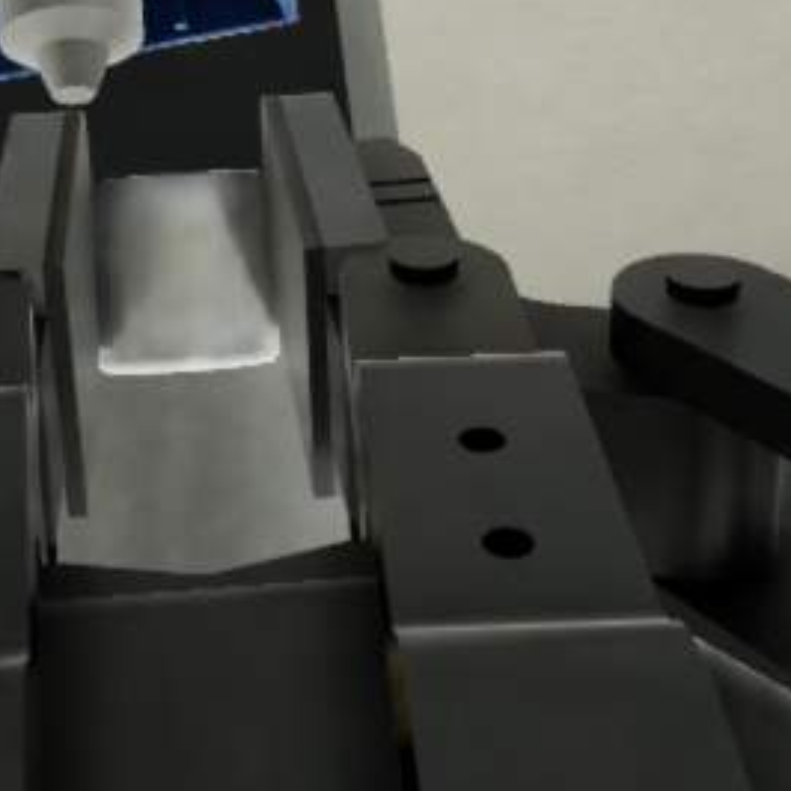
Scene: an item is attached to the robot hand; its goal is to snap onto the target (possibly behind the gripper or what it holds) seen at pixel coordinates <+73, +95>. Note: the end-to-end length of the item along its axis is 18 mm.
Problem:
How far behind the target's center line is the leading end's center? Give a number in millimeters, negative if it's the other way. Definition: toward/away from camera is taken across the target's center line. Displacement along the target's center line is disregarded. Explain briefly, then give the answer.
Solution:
Leading end at (176, 178), target at (73, 95)
Gap along the axis ≈ 10.9 mm
Pushed straight on, it lands at (168, 79)
Its miss has a component of 10.2 px toward the viewer
Scale that way ≈ 4.18 px/mm
Offset = 10.2 / 4.18 = 2.4 mm
Answer: -2.4
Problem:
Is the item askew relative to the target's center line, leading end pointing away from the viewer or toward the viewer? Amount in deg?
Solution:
Toward, 18°
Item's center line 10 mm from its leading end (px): (183, 280)
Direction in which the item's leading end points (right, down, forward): [-0.07, -0.99, 0.12]
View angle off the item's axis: 86°
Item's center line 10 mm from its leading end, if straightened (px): (183, 275)
